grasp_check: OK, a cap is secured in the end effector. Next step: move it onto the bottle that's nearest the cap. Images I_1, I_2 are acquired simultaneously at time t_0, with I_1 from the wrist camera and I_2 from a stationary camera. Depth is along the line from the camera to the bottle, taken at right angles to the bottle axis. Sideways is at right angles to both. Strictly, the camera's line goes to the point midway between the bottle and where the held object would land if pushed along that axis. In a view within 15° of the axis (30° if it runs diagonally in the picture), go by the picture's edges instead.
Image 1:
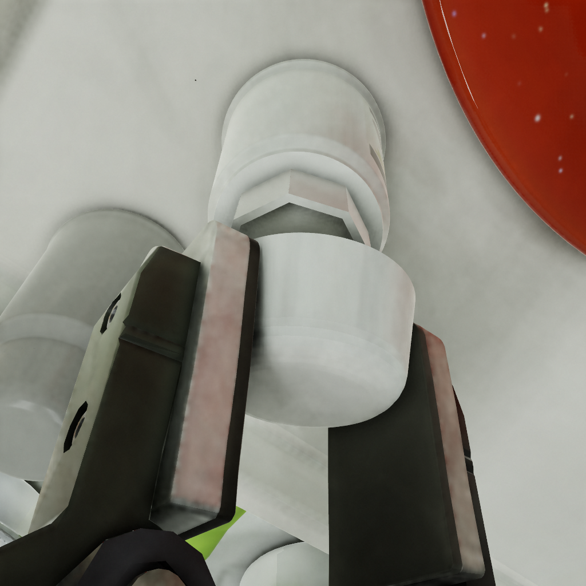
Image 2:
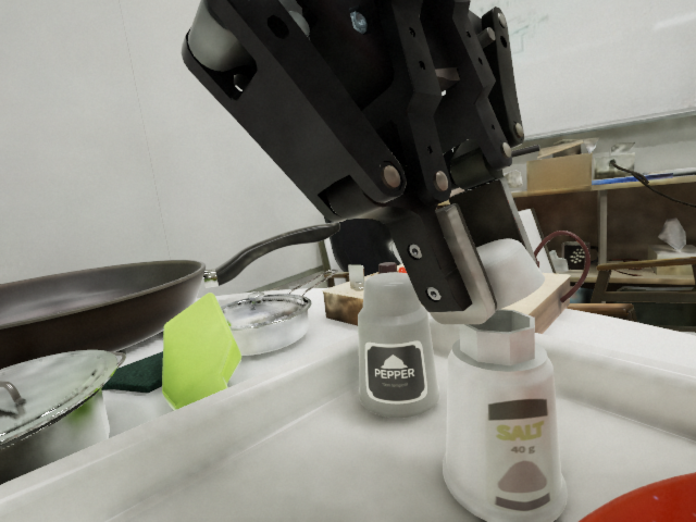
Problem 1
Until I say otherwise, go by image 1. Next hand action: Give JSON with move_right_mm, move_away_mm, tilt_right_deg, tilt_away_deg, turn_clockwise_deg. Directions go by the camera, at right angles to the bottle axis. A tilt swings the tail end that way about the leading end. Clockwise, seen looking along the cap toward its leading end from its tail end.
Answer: {"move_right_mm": -2.4, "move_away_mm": -0.1, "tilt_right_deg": 2, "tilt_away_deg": -23, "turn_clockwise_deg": 0}
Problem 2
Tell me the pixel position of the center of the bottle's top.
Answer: (295, 265)
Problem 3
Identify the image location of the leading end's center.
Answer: (308, 301)
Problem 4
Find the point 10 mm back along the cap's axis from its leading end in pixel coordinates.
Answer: (304, 358)
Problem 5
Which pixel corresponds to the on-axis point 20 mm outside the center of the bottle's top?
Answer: (290, 337)
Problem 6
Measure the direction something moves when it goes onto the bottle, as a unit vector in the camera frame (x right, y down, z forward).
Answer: [0.04, -0.55, 0.84]
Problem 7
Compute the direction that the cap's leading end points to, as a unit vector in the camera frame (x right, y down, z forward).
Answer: [0.09, -0.82, 0.56]
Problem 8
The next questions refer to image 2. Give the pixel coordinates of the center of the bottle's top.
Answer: (496, 319)
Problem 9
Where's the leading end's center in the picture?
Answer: (496, 294)
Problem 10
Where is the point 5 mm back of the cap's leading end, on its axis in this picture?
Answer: (490, 281)
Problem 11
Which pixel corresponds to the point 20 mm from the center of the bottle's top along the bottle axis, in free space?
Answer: (494, 266)
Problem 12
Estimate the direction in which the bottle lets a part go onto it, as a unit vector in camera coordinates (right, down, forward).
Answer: [0.10, 0.98, 0.18]
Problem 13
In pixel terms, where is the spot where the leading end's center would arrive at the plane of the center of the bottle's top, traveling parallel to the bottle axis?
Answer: (497, 322)
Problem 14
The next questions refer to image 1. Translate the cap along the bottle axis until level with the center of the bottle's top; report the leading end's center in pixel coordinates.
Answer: (309, 267)
